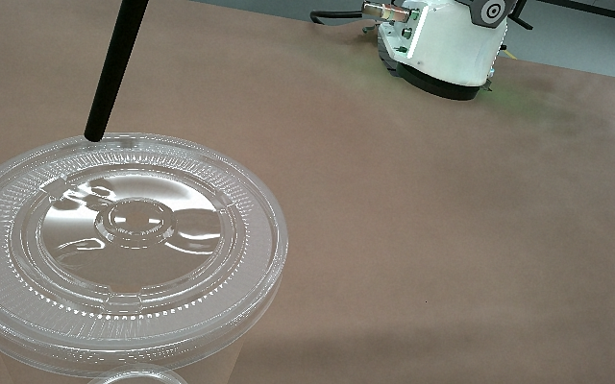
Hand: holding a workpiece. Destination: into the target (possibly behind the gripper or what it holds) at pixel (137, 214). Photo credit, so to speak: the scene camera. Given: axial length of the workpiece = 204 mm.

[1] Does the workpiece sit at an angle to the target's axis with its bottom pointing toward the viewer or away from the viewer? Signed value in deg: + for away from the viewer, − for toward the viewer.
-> 17

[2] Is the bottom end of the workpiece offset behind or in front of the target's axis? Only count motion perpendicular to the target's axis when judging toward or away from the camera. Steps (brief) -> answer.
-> Bottom at (93, 135), target at (137, 214)
Gap along the axis ≈ 13.3 mm
Pushed straight in, it lands at (94, 167)
Its miss has a component of 47.5 px away from the viewer
Scale that way ≈ 1.86 px/mm
Offset = 47.5 / 1.86 = 25.5 mm
Answer: Behind

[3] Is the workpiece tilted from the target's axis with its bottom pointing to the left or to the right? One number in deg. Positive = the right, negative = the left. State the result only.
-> -12
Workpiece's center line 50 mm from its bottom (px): (130, 16)
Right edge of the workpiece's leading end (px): (102, 136)
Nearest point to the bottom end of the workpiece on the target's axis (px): (138, 182)
